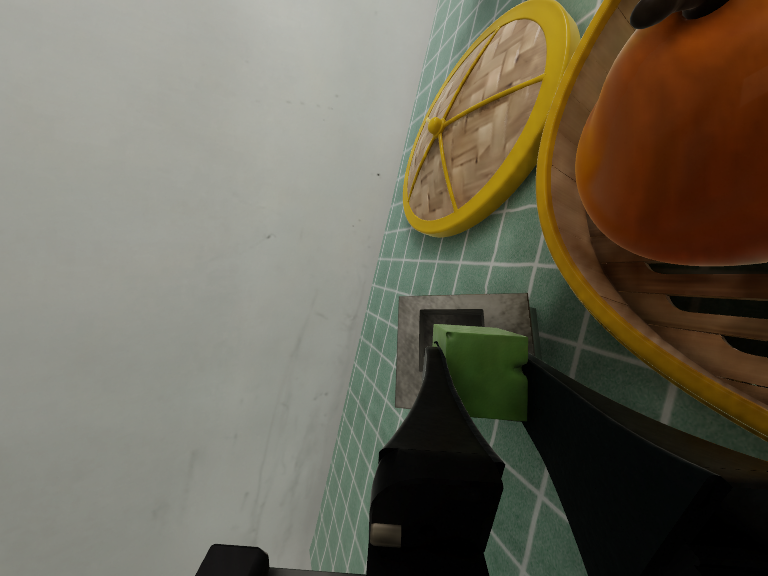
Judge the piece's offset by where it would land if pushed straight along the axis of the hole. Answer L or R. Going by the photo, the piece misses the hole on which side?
R
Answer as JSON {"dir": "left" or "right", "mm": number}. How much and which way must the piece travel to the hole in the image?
{"dir": "left", "mm": 6}
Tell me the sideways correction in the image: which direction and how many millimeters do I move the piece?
Left, 6 mm
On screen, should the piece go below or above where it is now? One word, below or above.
above
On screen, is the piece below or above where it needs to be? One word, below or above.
below
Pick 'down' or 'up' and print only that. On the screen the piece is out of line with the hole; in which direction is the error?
down
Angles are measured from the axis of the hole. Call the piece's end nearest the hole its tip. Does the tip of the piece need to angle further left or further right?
Further right
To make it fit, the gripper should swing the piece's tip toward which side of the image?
Right
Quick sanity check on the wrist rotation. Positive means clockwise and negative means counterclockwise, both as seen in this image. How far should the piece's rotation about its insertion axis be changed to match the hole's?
-2.6°
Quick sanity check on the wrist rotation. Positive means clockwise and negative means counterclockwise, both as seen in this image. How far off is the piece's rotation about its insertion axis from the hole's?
2.6°
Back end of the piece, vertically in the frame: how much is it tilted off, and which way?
14.4°, down
